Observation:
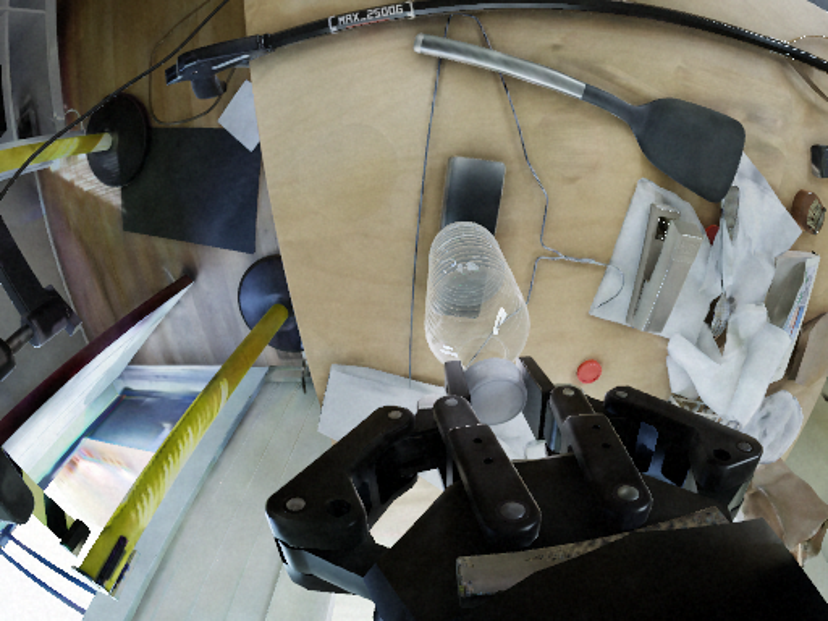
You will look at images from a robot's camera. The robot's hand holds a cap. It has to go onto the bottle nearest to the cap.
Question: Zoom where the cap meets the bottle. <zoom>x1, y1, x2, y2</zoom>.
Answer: <zoom>380, 270, 560, 450</zoom>
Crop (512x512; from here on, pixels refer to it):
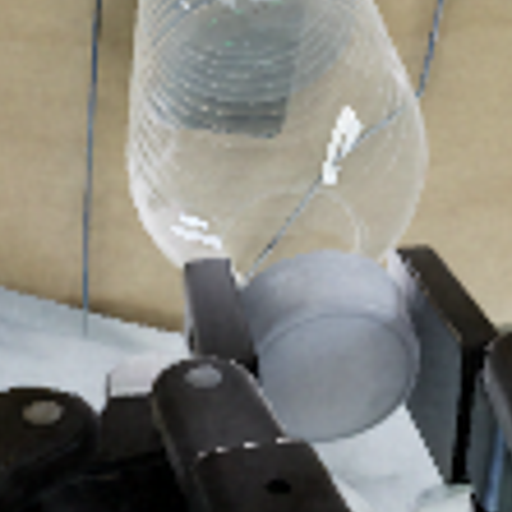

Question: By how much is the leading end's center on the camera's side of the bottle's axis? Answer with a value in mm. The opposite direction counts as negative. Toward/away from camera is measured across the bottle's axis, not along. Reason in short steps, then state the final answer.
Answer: Leading end at (315, 328), bottle at (292, 255)
Gap along the axis ≈ 31.7 mm
Pushed straight on, it lands at (296, 219)
Its miss has a component of 34.3 px toward the camera
Scale that way ≈ 4.81 px/mm
Offset = 34.3 / 4.81 = 7.1 mm
=> 7.1

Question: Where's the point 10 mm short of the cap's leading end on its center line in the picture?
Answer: (327, 370)

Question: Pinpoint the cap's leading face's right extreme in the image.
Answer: (406, 307)

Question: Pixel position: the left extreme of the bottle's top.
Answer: (215, 268)

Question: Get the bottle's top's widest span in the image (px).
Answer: 154 px

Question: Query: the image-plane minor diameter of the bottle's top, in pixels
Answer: 128 px

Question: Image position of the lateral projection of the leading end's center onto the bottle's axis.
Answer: (310, 366)

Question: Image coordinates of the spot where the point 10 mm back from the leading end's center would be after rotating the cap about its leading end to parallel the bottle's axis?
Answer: (322, 369)
